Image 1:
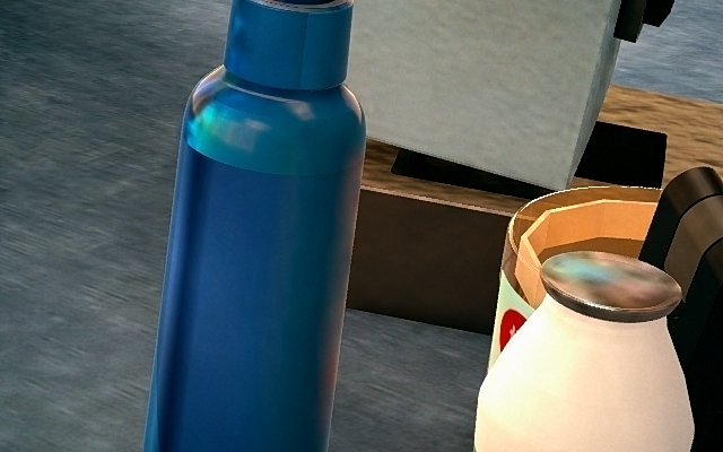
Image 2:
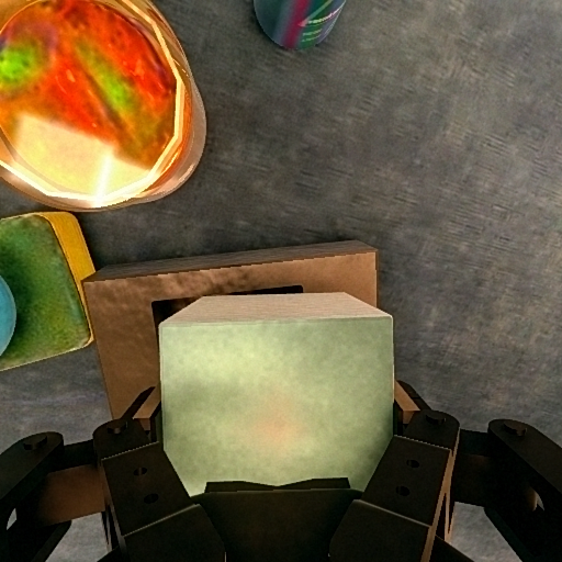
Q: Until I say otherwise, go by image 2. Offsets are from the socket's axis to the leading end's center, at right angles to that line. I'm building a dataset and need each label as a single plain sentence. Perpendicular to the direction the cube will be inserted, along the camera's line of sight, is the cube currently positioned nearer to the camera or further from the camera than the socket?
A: It is positioned nearer to the camera.

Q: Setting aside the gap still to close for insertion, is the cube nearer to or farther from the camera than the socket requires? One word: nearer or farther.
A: nearer

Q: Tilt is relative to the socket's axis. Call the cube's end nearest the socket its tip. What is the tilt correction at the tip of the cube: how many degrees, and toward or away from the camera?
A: 11.3° toward the camera

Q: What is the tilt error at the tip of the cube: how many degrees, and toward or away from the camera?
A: 11.3° away from the camera

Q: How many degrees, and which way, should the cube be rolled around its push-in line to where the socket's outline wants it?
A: 4.1° counterclockwise.

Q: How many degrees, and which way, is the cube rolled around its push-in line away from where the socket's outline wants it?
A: 4.1° clockwise.

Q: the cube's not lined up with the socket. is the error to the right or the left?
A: to the right

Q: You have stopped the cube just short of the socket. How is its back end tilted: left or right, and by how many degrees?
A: Left, 3.8°
